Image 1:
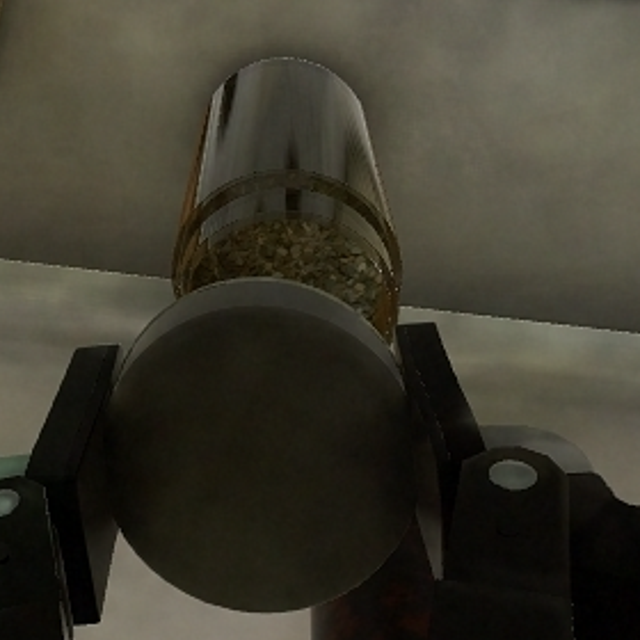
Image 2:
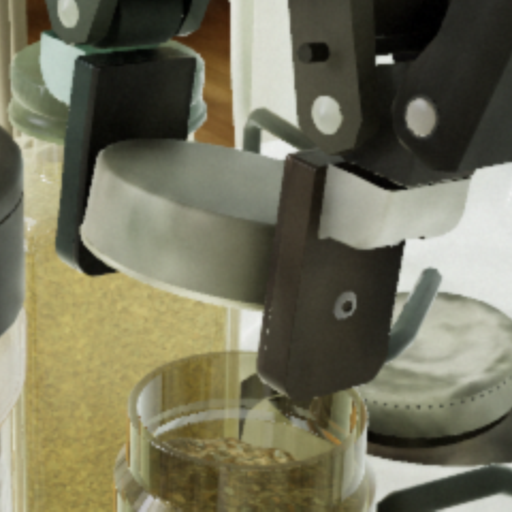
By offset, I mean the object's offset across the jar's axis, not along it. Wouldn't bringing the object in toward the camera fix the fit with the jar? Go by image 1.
Yes
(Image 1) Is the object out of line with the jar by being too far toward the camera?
No
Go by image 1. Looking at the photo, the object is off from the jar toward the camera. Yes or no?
No
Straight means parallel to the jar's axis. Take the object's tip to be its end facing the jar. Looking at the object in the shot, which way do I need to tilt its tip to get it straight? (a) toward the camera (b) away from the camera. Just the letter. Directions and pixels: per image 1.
a
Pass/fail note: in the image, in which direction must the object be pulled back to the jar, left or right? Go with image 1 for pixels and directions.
Right
